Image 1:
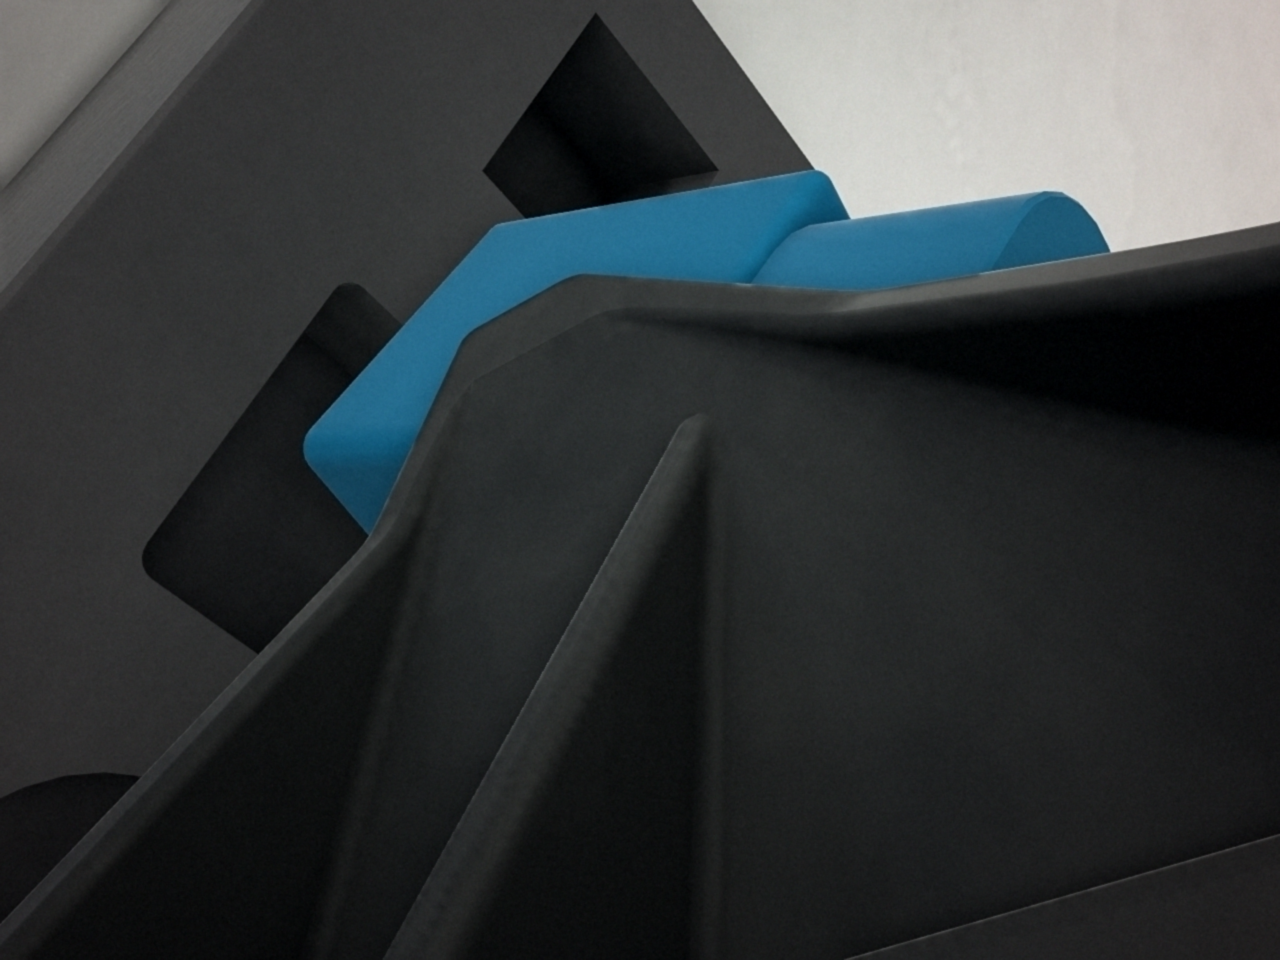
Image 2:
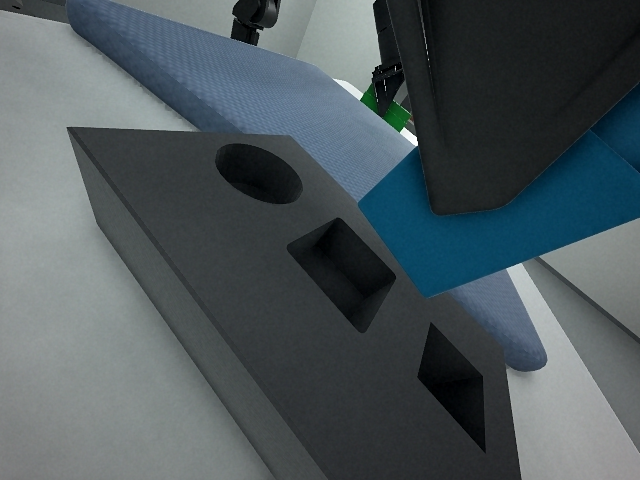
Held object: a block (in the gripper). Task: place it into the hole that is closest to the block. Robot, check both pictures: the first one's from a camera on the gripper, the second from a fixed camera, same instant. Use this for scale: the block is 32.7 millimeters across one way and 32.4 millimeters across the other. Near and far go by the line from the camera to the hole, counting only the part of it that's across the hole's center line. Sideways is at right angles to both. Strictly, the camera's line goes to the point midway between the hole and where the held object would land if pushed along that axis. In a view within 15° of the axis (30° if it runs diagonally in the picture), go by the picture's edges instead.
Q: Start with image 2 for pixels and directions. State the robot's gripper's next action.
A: Swing the block's back end 5 deg up in the image and 2 deg away from the camera, pivoting on its leading end. Twist it 9 deg counterclockwise, as seen from its back end. Shift the block 6.1 mm up in the image and 5.0 mm toward the camera. Then guide it straight in.
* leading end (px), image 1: (501, 453)
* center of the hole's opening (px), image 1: (374, 519)
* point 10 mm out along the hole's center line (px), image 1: (423, 526)
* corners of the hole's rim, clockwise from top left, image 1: (347, 272), (568, 484), (401, 755), (131, 564)
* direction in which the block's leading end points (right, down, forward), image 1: [-0.72, 0.00, 0.70]
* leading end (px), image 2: (409, 235)
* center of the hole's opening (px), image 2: (348, 263)
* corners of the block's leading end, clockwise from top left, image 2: (354, 202), (399, 192), (453, 260), (425, 301)
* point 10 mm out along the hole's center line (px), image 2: (364, 249)
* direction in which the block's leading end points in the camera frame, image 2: [-0.52, 0.51, 0.69]
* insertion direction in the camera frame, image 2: [-0.49, 0.59, 0.64]
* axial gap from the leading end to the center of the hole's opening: 23.6 mm
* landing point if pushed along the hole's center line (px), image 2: (364, 270)
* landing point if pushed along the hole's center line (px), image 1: (377, 447)
